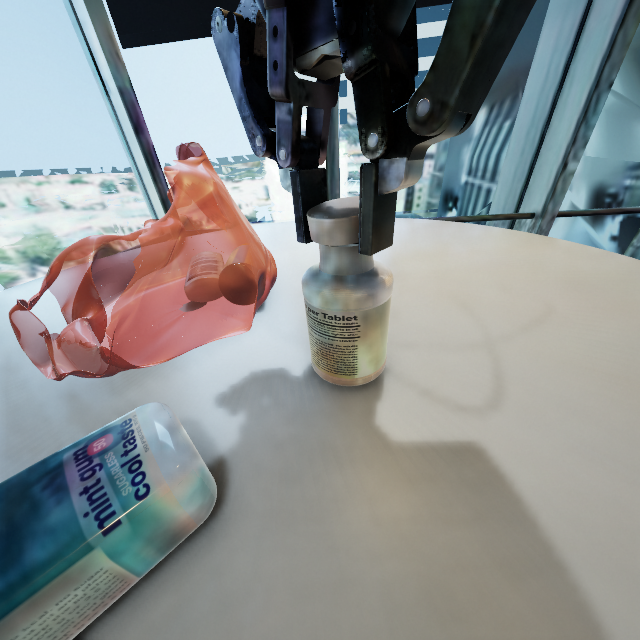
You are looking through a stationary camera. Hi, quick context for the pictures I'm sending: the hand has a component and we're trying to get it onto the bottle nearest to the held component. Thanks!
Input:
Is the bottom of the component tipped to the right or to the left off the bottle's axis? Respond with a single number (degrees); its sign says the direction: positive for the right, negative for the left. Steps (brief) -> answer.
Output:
Bottom at (345, 230)
10 mm back along its center line: (344, 212)
If it were straight, that would be at (345, 211)
The difference has a component of 1.5 px to the left
At about 1.9 px/mm, that's 1.5 / 1.9 = 0.8 mm
Its back end leans asin(0.8 / 10) = 5° that way, so its bottom points to the right
Answer: 5
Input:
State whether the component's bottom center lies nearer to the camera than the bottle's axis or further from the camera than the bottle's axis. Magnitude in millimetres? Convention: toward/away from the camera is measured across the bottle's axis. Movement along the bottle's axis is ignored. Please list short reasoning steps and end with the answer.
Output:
Bottom at (345, 230), bottle at (345, 239)
Gap along the axis ≈ 4.5 mm
Pushed straight on, it lands at (346, 239)
Its miss has a component of 0.2 px nearer to the camera
Scale that way ≈ 0.45 px/mm
Offset = 0.2 / 0.45 = 0.4 mm
Answer: 0.4 mm nearer
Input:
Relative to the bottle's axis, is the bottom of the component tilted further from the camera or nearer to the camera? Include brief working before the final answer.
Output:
If it were straight, the component would be seen about 78° from end-on
It's seen about 71° from end-on
Its back end leans 78 - 71 = 7° nearer to the camera, so its bottom points further from the camera
Answer: further
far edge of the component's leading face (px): (345, 219)
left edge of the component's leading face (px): (311, 235)
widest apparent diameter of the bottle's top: 56 px
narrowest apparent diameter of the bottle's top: 14 px
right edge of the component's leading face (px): (382, 225)
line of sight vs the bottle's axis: 76°
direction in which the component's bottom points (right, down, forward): [0.16, 0.77, 0.61]
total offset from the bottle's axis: 0.5 mm
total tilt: 8°
